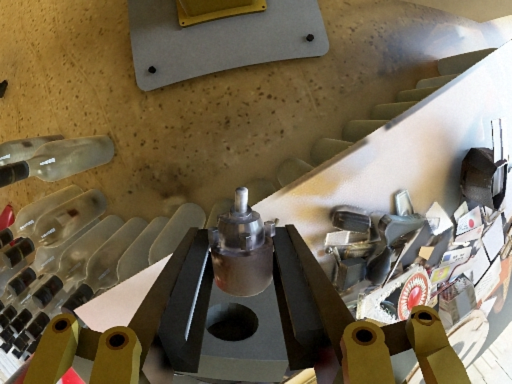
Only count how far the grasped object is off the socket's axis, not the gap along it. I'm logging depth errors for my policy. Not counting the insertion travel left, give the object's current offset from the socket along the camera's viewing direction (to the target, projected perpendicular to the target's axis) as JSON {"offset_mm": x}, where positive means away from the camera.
{"offset_mm": -7.1}

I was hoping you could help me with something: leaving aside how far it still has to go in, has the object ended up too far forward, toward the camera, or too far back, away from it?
forward

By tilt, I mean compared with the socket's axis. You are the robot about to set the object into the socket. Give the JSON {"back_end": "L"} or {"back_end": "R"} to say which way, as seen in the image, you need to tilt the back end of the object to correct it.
{"back_end": "R"}

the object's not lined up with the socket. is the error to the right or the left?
to the right

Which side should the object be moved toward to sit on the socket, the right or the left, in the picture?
left
